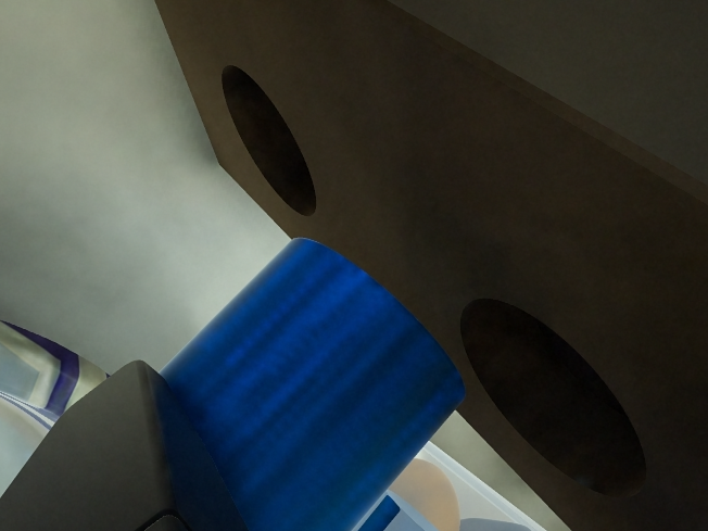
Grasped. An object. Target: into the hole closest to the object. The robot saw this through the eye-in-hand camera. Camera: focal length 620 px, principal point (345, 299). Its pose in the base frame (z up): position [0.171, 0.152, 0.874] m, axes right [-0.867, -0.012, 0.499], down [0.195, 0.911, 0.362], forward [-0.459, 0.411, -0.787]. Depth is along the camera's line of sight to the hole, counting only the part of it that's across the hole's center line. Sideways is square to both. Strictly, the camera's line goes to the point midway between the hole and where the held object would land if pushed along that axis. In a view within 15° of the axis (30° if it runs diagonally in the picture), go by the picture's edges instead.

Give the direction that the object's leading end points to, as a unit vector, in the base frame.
[-0.82, -0.57, -0.08]
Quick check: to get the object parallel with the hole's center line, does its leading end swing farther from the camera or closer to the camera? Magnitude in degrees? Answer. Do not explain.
Farther, 5°
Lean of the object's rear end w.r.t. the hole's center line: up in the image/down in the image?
Down
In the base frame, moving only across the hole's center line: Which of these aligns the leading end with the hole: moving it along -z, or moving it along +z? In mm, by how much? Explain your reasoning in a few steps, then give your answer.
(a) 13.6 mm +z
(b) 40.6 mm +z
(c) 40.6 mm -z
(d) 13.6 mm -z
Move down in the image ≈ 20.4 mm, along [-0.28, 0.63, 0.72]
Move farther from the camera ≈ 1.6 mm, along [-0.29, 0.66, -0.69]
z: 20.4 × 0.72 + 1.6 × -0.69 = 13.6 mm
Final answer: a
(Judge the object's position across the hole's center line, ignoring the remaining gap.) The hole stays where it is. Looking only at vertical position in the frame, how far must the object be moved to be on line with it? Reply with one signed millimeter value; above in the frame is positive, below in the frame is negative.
-20.4 mm
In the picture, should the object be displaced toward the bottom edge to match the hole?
Yes
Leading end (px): (376, 319)
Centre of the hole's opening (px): (541, 397)
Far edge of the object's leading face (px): (367, 339)
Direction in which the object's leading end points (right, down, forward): [0.67, -0.71, 0.21]
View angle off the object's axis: 78°
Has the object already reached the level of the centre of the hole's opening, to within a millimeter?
No
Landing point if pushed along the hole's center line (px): (445, 270)
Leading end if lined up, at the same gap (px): (473, 453)
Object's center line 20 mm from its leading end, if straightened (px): (244, 412)
